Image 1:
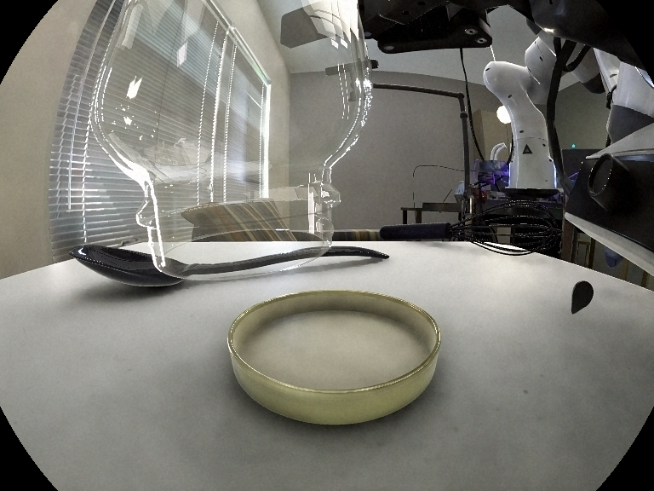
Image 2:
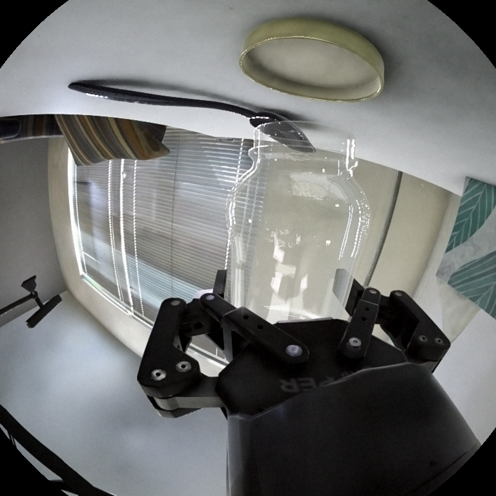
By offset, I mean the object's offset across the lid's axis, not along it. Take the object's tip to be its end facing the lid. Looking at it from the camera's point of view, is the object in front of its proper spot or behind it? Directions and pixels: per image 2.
behind

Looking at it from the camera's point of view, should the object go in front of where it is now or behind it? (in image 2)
front

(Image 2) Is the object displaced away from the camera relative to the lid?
Yes

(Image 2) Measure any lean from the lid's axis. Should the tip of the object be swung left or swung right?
It should be swung right.

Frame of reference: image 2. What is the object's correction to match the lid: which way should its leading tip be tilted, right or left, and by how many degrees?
Right, 6 degrees

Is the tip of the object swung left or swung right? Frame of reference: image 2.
It's swung left.
